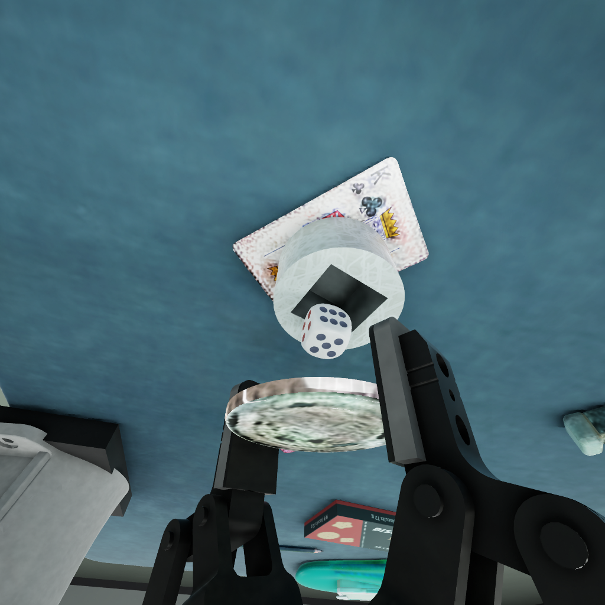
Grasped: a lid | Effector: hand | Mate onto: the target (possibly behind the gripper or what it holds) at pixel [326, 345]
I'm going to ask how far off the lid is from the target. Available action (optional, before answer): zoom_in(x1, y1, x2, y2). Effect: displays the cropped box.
zoom_in(140, 250, 420, 530)
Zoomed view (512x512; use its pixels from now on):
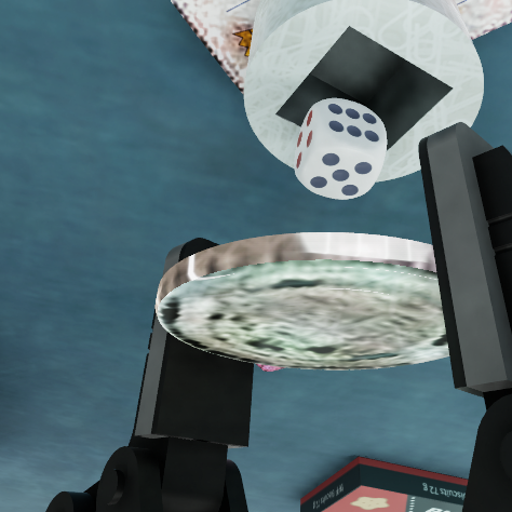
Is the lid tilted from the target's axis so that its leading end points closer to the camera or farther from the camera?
Closer
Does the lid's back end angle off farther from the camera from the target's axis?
Yes
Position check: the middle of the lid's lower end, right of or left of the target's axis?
Left
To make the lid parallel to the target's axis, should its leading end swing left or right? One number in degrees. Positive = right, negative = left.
-1
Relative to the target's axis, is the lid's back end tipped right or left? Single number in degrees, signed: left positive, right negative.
1
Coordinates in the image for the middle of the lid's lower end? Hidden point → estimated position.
(327, 306)
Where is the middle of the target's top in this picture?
(340, 175)
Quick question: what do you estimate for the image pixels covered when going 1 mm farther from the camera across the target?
3.1
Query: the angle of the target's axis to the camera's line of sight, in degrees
46°
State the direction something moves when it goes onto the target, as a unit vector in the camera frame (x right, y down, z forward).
[0.02, -0.62, 0.78]
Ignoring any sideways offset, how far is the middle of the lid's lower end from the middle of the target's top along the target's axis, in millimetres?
32.1 mm
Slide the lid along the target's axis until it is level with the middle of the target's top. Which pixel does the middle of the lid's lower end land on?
(324, 174)
